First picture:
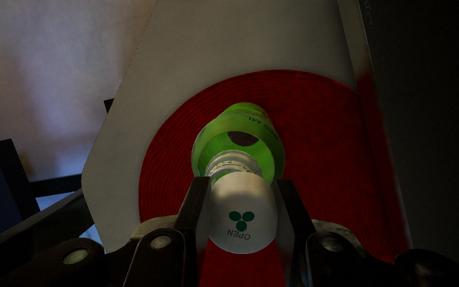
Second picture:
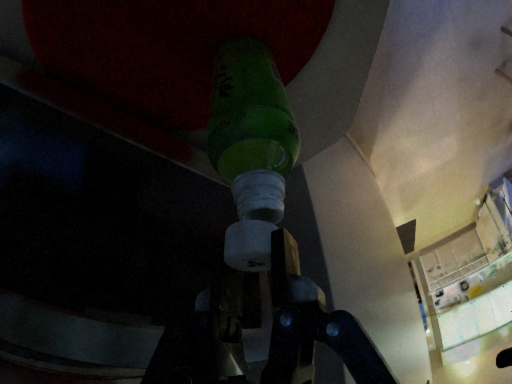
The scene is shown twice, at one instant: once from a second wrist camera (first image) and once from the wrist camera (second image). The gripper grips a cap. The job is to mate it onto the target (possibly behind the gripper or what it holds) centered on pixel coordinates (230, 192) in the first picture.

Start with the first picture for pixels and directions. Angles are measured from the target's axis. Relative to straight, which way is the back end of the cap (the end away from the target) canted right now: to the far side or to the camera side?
Far side
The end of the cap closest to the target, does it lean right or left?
It leans left.
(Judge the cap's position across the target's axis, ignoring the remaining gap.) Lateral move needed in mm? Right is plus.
-5.8 mm
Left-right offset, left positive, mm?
-5.8 mm
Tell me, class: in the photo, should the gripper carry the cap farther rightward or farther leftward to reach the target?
It should carry it farther leftward.
